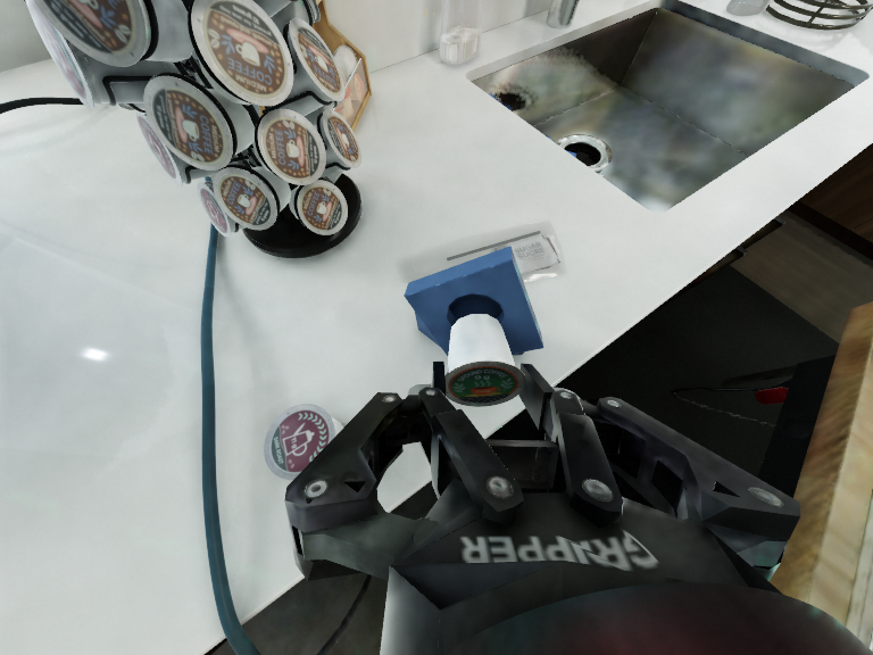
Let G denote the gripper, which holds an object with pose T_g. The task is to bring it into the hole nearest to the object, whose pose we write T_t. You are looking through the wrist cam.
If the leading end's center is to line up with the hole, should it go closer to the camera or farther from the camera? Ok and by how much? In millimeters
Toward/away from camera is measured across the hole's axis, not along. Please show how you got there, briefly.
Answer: Leading end at (475,331), hole at (474,316)
Gap along the axis ≈ 3.0 mm
Pushed straight in, it lands at (476,328)
Its miss has a component of 12.0 px farther from the camera
Scale that way ≈ 1.0 px/mm
Offset = 12.0 / 1.0 = 12.0 mm
Answer: closer, 12.0 mm

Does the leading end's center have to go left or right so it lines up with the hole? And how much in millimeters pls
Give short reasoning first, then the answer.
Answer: Leading end at (475,331), hole at (474,316)
Gap along the axis ≈ 3.0 mm
Pushed straight in, it lands at (476,328)
Its miss has a component of 2.2 px right
Scale that way ≈ 1.42 px/mm
Offset = 2.2 / 1.42 = 1.5 mm
Answer: left, 1.5 mm

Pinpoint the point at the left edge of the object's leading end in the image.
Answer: (450,332)

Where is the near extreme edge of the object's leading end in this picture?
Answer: (477,312)

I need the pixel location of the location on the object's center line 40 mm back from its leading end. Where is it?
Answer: (481,378)

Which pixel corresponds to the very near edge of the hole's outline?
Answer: (476,293)
